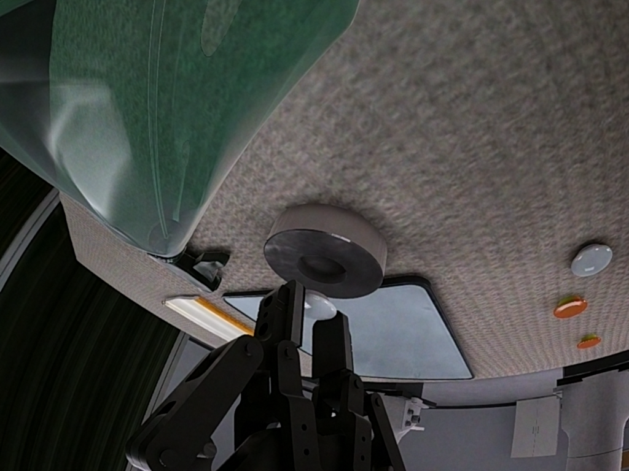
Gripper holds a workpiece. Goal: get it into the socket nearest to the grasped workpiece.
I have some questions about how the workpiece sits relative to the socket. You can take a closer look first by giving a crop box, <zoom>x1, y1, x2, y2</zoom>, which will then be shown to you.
<zoom>260, 230, 360, 330</zoom>
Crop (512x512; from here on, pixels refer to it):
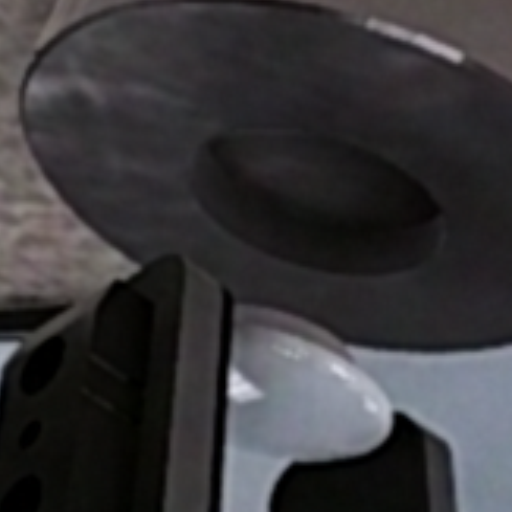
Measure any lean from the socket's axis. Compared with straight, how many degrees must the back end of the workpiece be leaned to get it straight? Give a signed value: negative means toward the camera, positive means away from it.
+2°
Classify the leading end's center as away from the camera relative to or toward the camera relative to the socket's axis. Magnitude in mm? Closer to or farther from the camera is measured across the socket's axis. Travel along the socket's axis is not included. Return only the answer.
Away, 3 mm
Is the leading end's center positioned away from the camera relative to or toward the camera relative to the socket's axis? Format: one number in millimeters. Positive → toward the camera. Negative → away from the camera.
-3
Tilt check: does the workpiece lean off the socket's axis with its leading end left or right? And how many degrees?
Left, 1°
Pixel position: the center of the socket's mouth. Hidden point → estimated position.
(314, 206)
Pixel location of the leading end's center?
(270, 349)
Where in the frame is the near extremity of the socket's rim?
(335, 138)
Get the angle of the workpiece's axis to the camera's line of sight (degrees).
65°
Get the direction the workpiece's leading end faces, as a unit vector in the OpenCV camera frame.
[0.25, -0.75, 0.61]
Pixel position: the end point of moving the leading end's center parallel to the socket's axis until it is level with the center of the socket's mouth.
(310, 219)
